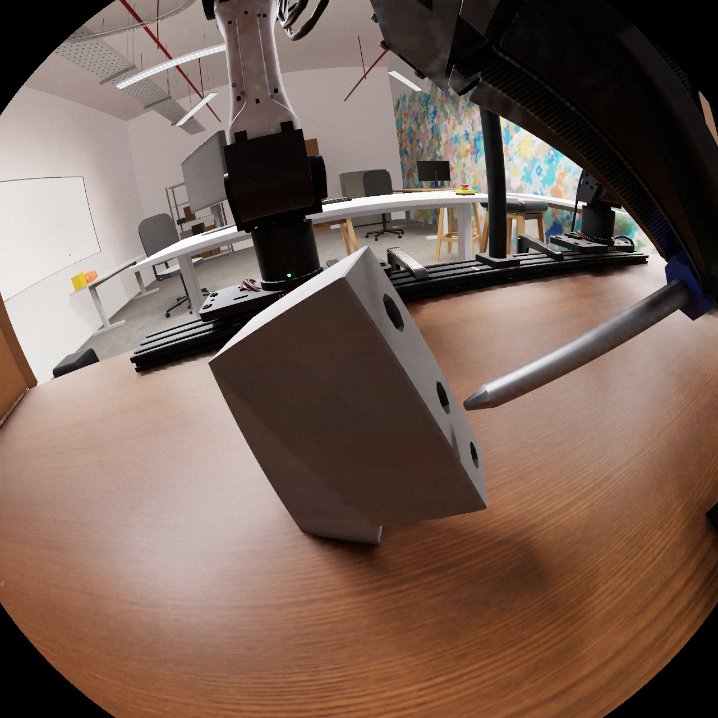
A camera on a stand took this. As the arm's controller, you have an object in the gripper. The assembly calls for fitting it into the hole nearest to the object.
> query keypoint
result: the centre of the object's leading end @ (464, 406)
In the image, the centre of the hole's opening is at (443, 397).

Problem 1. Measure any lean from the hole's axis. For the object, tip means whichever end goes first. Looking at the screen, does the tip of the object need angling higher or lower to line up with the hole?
Higher
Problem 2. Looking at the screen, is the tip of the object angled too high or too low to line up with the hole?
Too low
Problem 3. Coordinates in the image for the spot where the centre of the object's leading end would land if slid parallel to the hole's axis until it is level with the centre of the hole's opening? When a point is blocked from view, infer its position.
(448, 412)
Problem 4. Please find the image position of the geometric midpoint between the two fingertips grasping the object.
(714, 268)
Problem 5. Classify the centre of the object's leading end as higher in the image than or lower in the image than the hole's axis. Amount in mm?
lower, 4.1 mm
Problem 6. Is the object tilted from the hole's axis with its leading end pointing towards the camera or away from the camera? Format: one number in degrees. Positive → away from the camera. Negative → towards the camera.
+3.9
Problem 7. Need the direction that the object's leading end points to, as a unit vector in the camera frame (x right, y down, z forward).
[-0.76, 0.43, 0.48]
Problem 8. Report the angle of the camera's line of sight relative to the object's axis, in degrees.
75.6 degrees
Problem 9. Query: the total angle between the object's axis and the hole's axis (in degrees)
5.9 degrees
